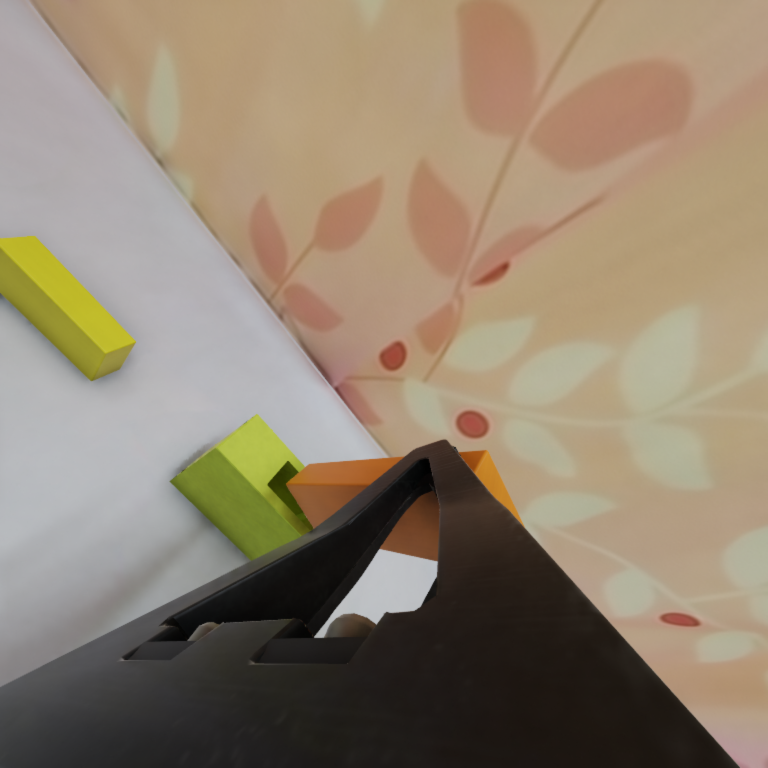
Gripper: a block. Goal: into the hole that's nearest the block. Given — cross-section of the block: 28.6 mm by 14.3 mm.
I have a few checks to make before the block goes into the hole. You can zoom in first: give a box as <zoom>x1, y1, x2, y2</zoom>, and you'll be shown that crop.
<zoom>160, 360, 400, 600</zoom>
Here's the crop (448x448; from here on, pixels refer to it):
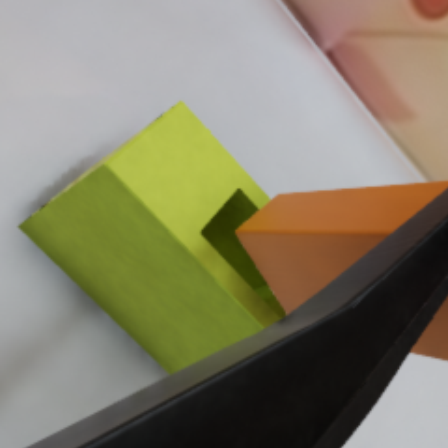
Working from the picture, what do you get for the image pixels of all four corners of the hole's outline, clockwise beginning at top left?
(238, 187), (313, 268), (281, 319), (199, 232)
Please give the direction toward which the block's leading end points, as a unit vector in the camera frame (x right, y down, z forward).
[-0.69, 0.22, 0.69]
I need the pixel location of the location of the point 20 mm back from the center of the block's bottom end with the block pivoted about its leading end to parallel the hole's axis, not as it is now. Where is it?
(341, 239)
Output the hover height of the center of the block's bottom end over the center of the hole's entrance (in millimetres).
13 mm
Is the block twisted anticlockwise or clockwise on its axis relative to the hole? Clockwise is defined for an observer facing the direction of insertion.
Clockwise
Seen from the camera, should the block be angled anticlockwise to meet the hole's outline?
Yes
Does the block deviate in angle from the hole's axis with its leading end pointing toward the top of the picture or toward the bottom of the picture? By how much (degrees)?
Up, 12°
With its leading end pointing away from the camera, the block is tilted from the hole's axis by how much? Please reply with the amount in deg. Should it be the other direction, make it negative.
9
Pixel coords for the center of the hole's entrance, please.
(259, 251)
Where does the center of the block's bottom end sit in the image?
(286, 259)
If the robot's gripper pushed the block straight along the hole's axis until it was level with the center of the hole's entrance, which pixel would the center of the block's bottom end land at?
(256, 271)
